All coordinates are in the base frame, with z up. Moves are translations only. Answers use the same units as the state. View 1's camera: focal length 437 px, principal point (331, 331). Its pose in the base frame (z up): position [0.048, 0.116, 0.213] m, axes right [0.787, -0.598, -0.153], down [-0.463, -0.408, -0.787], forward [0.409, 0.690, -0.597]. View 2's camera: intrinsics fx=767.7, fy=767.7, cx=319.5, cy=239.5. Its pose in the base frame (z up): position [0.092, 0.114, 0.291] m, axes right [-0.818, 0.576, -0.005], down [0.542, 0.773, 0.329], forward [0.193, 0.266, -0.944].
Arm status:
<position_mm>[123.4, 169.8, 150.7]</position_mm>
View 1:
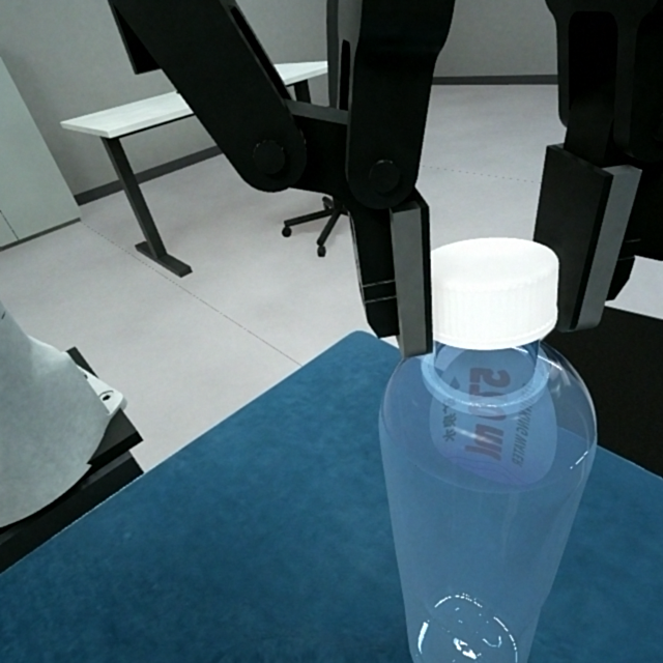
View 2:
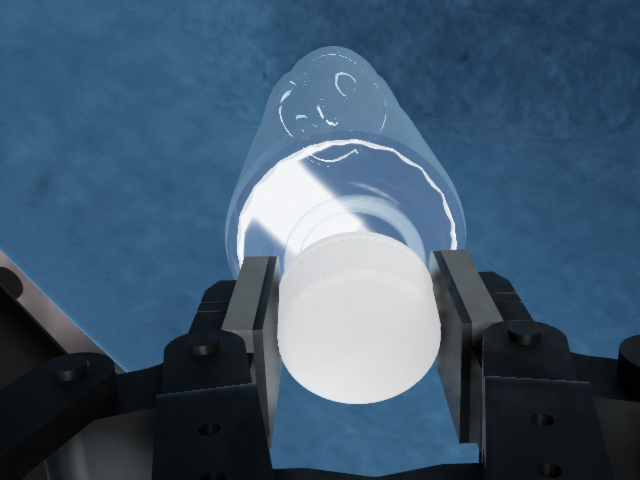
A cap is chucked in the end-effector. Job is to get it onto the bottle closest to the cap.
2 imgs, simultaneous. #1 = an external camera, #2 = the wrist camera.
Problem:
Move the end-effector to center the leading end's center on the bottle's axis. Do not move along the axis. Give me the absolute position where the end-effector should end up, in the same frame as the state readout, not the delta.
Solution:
[122.0, 168.3, 150.7]

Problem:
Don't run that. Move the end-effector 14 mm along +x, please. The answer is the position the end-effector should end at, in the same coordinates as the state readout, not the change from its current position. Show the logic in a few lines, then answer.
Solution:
Now at [123.4, 169.8, 150.7]
Move by [14.0, 0.0, 0.0]
x: 123.4 + 14.0 = 137.4
y: 169.8 + 0.0 = 169.8
z: 150.7 + 0.0 = 150.7
Answer: [137.4, 169.8, 150.7]
